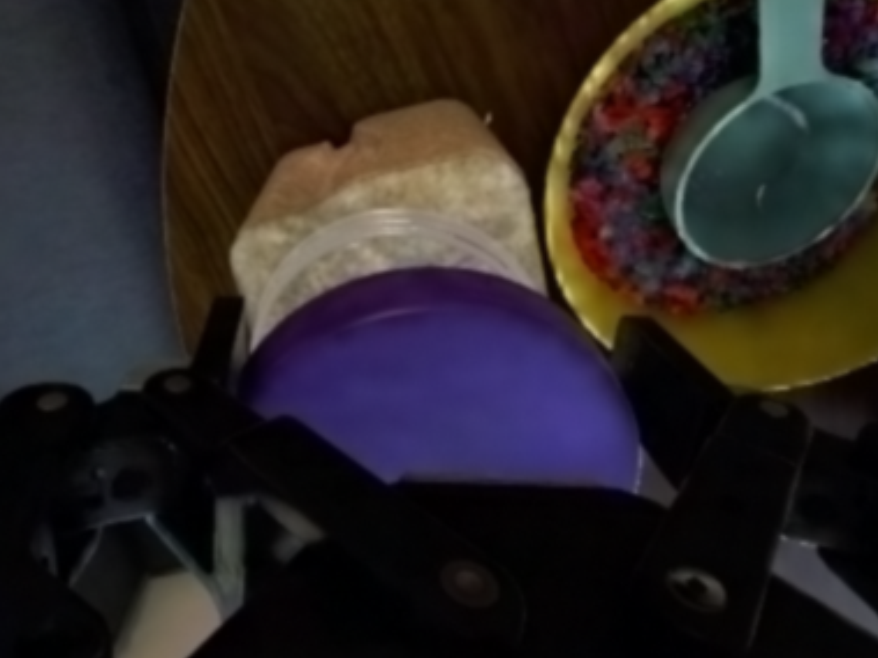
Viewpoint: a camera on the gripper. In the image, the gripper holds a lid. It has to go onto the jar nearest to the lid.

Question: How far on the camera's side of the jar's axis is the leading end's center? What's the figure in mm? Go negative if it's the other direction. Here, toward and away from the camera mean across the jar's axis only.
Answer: 1
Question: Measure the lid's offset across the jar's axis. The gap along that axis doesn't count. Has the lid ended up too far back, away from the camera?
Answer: No
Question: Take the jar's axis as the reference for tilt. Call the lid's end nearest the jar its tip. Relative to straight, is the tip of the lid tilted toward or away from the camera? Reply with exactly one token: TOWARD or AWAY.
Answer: TOWARD
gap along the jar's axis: 36 mm
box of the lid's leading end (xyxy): [224, 266, 617, 583]
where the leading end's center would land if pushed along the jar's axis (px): [412, 369]
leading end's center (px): [420, 444]
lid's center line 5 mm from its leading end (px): [423, 459]
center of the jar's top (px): [399, 373]
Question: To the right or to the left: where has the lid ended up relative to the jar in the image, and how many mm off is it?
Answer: To the right, 4 mm
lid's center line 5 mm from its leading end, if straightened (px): [421, 457]
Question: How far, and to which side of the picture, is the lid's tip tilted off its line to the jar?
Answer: 3° to the left
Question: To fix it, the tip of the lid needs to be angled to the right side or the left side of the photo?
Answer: It needs to be angled to the right side.
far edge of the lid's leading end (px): [430, 582]
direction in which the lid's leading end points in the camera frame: [-0.01, -0.44, 0.90]
